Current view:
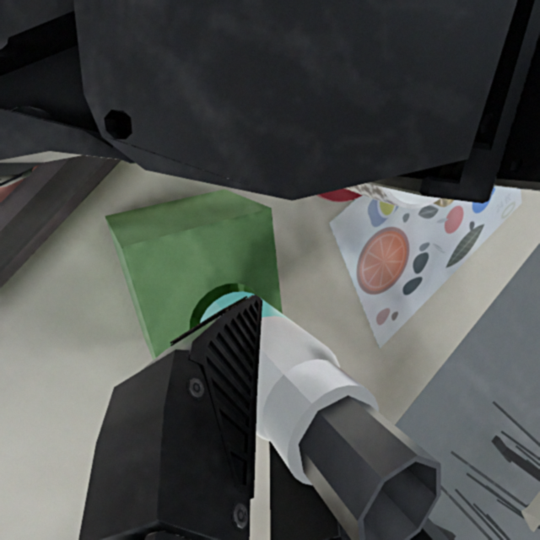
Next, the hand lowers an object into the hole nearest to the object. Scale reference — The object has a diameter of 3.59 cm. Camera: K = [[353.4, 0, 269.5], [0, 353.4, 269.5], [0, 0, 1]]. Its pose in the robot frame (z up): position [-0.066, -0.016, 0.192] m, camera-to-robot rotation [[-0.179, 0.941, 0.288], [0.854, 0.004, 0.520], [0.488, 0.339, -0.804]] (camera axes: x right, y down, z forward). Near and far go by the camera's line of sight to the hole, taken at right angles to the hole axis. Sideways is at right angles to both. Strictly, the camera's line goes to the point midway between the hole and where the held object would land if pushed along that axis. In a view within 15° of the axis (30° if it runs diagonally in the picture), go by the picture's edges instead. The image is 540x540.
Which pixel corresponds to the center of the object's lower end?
(234, 327)

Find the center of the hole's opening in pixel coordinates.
(227, 319)

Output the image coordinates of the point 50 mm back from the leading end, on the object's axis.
(286, 382)

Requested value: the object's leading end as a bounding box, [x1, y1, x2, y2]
[197, 291, 268, 362]

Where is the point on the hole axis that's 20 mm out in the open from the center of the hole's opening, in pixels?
(246, 340)

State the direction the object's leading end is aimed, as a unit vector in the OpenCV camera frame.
[-0.44, -0.23, 0.87]

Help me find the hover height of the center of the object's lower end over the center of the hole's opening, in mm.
5.5 mm

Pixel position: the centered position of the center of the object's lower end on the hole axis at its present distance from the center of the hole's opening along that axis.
(232, 324)

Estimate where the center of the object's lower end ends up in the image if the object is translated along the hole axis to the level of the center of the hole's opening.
(230, 322)

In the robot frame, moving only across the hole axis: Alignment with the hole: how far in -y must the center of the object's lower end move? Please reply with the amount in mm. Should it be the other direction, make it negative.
1.5

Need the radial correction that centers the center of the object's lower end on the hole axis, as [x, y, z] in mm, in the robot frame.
[-1.5, -1.5, 0.0]

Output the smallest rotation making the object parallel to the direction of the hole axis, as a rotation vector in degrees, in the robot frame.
[-4, 6, 0]

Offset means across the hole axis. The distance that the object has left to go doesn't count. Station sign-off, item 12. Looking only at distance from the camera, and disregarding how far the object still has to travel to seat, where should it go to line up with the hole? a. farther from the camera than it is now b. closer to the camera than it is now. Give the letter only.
b

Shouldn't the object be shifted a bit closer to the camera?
Yes

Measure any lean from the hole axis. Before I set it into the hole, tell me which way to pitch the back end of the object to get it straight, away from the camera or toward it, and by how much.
Away from the camera by 7.6°

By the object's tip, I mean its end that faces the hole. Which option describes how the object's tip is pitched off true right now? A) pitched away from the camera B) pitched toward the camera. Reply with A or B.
A

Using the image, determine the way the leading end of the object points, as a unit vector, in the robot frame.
[0.11, 0.08, -0.99]
